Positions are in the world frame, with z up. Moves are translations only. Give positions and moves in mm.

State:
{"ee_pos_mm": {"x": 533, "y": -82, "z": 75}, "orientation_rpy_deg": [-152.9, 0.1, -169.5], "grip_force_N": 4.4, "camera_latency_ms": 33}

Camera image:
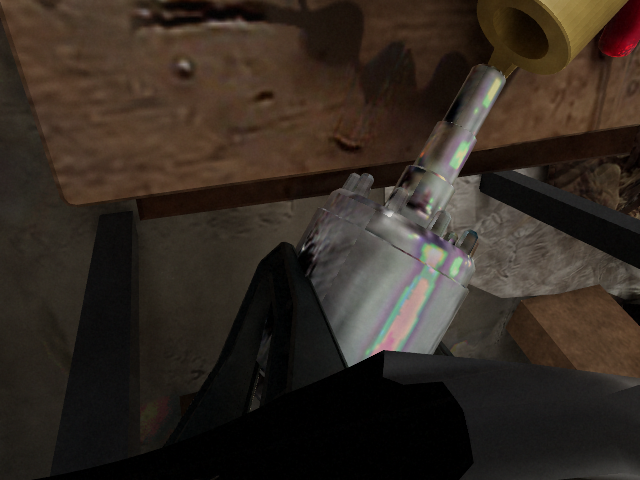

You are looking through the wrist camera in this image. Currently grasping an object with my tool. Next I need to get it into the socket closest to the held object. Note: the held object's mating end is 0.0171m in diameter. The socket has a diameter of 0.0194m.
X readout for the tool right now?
533
